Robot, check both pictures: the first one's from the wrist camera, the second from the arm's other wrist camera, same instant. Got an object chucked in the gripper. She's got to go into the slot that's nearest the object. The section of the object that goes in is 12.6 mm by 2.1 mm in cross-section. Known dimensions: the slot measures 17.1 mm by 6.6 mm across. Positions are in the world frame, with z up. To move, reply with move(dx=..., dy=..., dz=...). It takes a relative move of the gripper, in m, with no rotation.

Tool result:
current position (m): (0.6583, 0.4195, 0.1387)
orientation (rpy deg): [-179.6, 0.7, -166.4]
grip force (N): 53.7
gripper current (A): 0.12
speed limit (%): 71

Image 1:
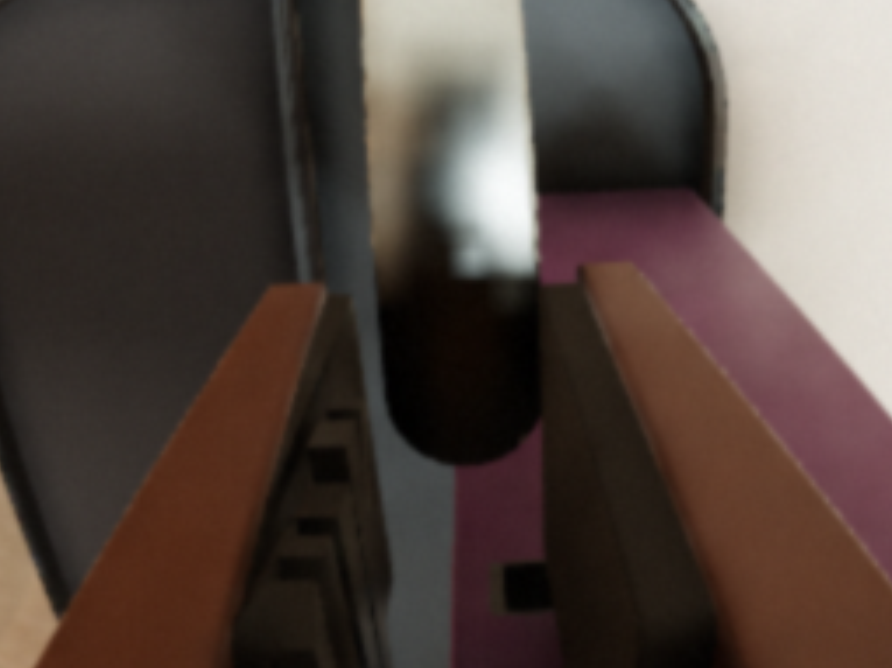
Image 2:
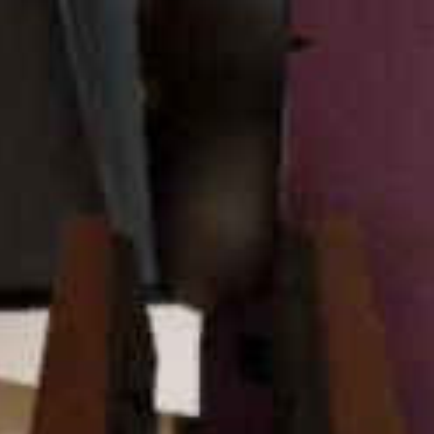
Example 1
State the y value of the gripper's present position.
0.4195 m
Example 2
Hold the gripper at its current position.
move(dx=0.0000, dy=0.0000, dz=0.0000)
